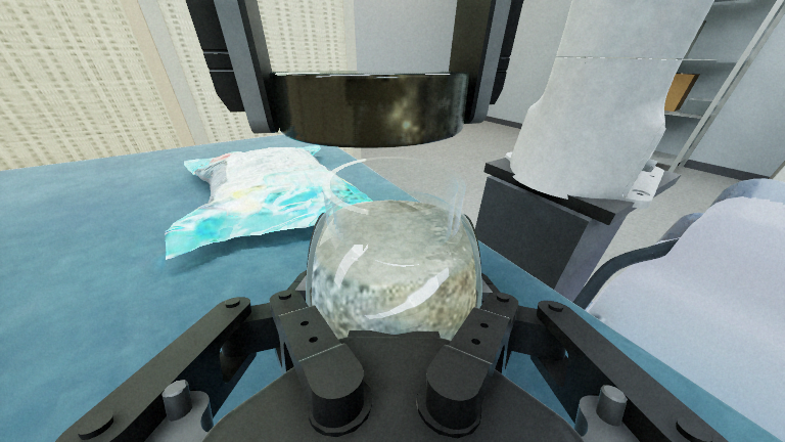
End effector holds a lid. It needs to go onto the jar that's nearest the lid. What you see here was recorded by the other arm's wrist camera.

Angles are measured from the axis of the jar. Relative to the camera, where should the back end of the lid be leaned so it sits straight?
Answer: Toward the camera
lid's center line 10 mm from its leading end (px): [372, 95]
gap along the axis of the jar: 22.7 mm
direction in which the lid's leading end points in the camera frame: [0.00, 0.86, 0.51]
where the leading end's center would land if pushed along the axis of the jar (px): [374, 181]
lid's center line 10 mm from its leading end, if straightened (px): [372, 95]
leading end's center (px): [373, 125]
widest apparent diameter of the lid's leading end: 182 px
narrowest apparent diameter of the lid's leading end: 37 px
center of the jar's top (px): [394, 179]
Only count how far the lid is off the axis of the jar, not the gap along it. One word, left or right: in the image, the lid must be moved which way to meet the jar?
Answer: right
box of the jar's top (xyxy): [322, 156, 464, 217]
